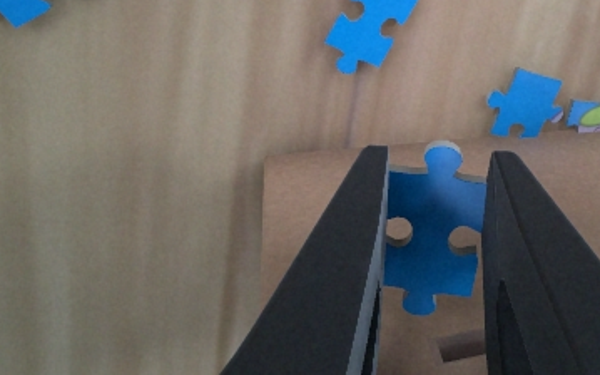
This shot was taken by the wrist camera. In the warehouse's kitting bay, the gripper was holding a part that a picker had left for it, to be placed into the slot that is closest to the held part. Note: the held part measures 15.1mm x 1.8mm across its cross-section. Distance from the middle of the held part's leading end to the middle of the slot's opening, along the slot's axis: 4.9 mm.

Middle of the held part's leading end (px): [417, 310]
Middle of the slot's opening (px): [490, 340]
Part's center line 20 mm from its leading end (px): [435, 204]
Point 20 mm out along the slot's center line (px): [507, 237]
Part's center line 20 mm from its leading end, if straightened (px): [427, 203]
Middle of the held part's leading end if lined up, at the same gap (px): [494, 316]
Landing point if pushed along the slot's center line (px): [415, 334]
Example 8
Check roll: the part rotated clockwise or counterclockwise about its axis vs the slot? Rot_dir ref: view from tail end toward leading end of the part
Clockwise
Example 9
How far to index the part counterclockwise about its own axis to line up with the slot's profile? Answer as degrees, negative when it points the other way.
18
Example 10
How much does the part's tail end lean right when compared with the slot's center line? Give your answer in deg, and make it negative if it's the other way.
3
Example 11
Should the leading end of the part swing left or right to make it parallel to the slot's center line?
Right
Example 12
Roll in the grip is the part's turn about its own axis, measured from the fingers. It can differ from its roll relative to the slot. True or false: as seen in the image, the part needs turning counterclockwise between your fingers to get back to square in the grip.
True
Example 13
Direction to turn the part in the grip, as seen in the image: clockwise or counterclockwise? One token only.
counterclockwise
